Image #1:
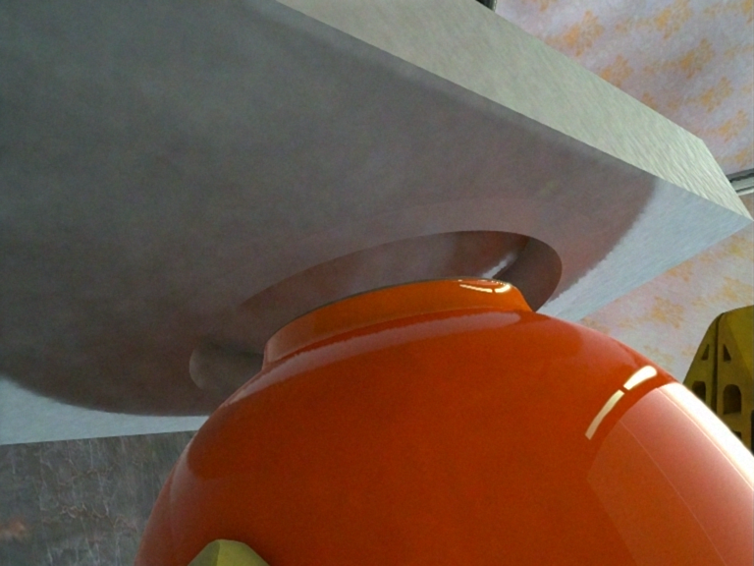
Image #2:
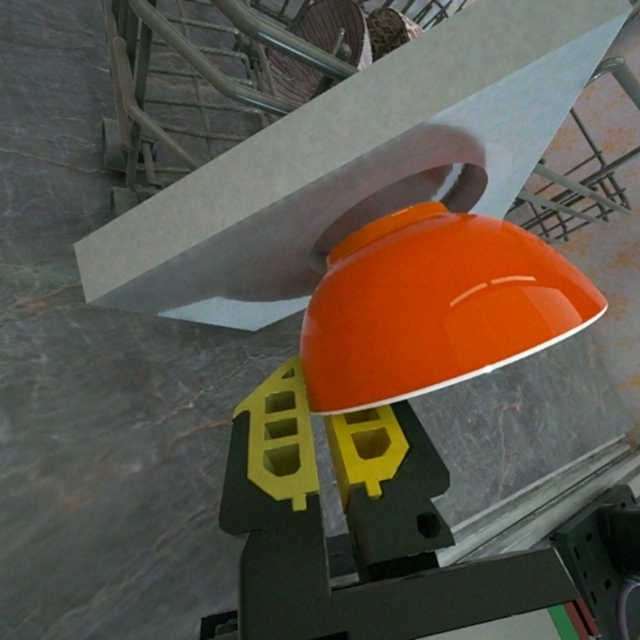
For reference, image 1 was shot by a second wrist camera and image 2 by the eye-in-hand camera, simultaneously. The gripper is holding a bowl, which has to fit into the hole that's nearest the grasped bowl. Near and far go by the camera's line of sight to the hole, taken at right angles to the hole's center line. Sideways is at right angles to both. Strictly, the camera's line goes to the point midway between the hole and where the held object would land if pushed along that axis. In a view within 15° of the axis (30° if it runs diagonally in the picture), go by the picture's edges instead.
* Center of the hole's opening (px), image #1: [382, 335]
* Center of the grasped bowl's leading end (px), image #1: [393, 326]
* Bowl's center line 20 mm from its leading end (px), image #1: [414, 422]
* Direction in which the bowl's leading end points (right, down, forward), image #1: [-0.20, -0.92, 0.35]
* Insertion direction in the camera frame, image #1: [-0.27, -0.87, 0.42]
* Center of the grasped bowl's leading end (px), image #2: [382, 235]
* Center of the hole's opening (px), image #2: [394, 231]
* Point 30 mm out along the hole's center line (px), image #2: [420, 289]
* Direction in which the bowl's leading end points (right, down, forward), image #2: [-0.37, -0.92, 0.09]
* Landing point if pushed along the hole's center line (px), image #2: [379, 229]
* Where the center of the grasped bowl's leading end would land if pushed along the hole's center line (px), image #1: [389, 313]
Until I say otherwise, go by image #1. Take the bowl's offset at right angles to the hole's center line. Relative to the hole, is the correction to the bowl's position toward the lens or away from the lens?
Away from the lens
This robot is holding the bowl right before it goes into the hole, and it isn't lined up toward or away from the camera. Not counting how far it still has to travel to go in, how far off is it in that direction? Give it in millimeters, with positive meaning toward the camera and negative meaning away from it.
+11.5 mm
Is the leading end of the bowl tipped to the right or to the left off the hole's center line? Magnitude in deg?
5° right
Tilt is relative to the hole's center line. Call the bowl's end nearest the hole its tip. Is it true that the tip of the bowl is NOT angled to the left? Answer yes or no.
yes
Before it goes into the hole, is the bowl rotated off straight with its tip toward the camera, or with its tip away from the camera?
It's rotated with its tip toward the camera.
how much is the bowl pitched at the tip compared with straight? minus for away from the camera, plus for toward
+4°
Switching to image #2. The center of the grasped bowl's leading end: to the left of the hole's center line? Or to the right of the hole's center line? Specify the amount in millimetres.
5.5 mm left
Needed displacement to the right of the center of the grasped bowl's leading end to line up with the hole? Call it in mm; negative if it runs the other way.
5.5
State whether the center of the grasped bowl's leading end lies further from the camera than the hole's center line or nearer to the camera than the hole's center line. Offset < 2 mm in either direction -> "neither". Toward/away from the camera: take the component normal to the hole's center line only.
Nearer
